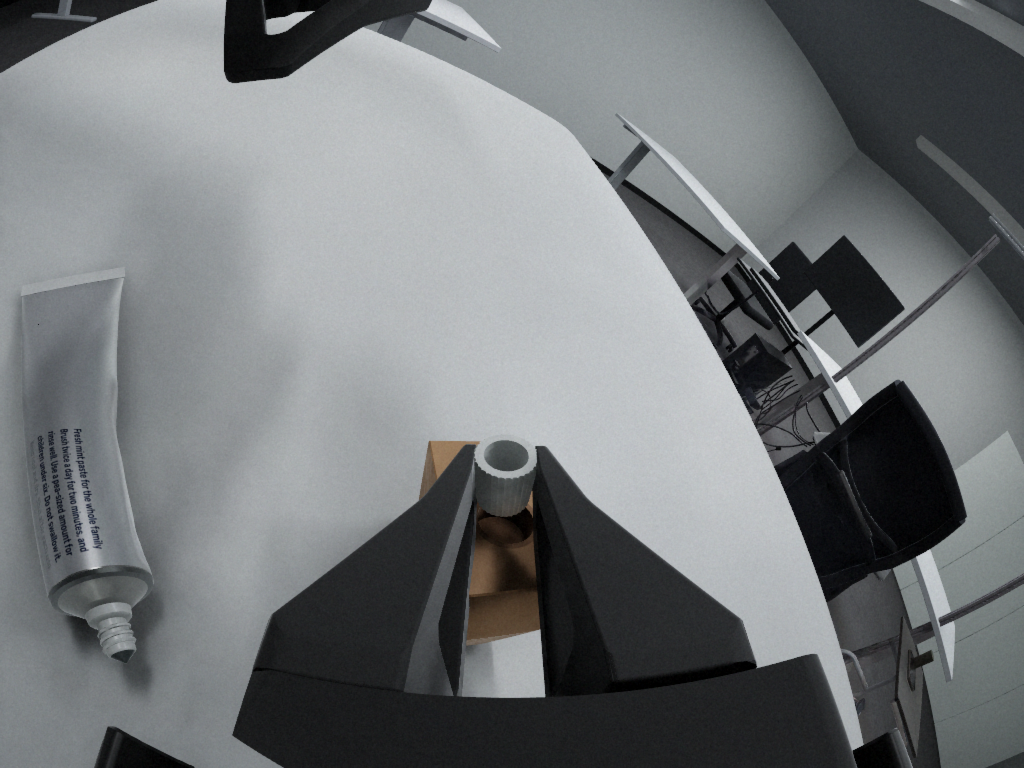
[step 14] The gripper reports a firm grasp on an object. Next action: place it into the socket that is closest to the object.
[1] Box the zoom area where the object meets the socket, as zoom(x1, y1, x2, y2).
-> zoom(430, 430, 560, 560)
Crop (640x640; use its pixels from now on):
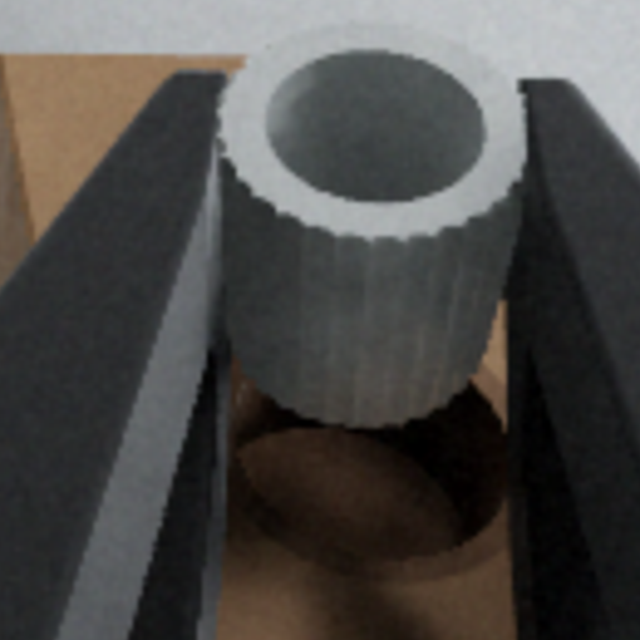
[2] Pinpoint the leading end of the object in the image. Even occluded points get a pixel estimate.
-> [356, 334]
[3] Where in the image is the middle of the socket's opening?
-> [374, 441]
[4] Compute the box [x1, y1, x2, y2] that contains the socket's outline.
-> [233, 331, 512, 559]
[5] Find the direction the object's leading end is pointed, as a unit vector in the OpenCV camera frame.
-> [-0.07, 0.82, 0.57]
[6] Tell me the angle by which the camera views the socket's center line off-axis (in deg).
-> 40°
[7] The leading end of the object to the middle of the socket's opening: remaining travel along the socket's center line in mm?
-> 8.5 mm
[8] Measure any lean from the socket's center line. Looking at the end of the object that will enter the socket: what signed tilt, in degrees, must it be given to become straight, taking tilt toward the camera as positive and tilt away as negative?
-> 3°
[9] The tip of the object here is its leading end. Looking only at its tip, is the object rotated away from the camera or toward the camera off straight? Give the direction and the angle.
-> Away from the camera, 3°
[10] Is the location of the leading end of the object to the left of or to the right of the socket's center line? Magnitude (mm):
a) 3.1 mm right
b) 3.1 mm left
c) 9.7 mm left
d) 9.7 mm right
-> b
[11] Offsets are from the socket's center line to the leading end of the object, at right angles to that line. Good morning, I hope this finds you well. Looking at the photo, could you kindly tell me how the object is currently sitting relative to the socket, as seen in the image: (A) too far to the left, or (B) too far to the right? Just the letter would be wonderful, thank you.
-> A
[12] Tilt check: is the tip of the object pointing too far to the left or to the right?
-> right
